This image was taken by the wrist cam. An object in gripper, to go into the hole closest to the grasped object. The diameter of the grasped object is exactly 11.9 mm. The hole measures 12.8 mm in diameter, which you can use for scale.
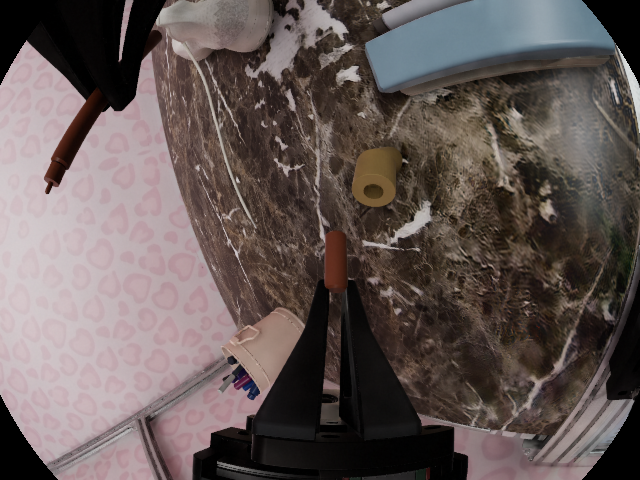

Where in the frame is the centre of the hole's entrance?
[373, 191]
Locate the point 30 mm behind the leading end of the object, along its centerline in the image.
[336, 286]
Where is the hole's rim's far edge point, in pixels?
[371, 198]
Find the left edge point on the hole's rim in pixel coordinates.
[363, 189]
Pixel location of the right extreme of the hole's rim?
[383, 193]
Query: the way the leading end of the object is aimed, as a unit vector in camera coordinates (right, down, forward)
[0.02, -0.88, 0.47]
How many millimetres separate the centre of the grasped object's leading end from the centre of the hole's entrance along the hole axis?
35 mm
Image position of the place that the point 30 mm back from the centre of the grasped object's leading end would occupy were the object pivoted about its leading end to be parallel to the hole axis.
[324, 283]
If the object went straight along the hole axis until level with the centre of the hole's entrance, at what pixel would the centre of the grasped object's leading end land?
[345, 191]
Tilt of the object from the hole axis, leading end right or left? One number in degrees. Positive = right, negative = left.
-11.6
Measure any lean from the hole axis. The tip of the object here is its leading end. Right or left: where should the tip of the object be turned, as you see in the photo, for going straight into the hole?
right
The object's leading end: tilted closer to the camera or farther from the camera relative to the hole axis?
closer
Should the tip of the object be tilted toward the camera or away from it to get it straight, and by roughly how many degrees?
Away from the camera, 6.3°
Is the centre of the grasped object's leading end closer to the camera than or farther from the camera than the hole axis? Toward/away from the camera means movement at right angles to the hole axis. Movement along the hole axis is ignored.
farther
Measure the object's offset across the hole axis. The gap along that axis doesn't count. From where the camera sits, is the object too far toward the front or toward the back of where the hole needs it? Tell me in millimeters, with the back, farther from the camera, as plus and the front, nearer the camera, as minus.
+4 mm
